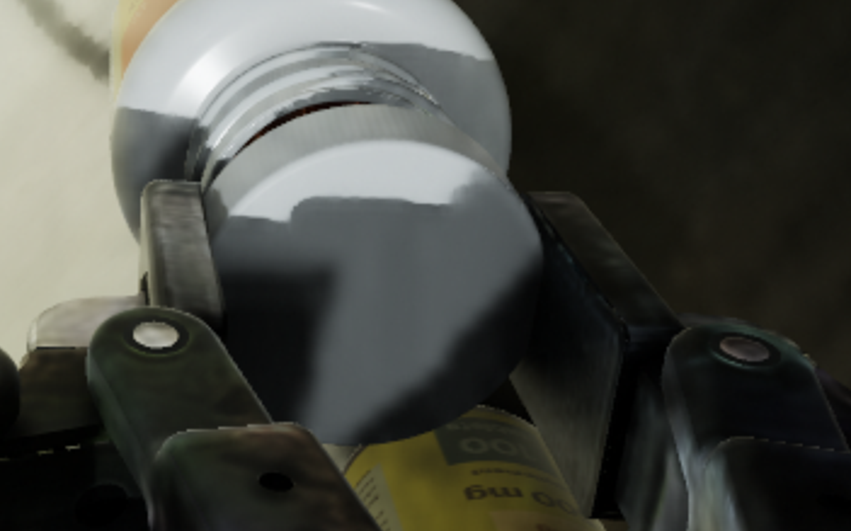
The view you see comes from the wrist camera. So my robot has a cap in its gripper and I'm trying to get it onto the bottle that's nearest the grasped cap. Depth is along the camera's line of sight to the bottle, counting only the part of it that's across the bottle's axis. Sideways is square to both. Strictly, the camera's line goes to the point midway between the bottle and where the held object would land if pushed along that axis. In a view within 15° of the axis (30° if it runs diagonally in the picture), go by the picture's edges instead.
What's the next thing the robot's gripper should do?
Swing the cap's tail end 5.2° closer to the camera, pivoting on its leading end. Shift the cap 1.7 mm closer to the camera. Then guide it straight on.

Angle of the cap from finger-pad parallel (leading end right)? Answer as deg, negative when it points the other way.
-1.2

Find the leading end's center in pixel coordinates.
(351, 258)

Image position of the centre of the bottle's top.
(337, 221)

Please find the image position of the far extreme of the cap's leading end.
(404, 387)

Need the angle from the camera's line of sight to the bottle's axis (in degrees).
23.3°

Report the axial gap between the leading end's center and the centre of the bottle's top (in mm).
8.3 mm

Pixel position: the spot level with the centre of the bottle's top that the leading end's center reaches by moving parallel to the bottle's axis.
(341, 233)

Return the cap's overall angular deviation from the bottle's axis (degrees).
5.2°
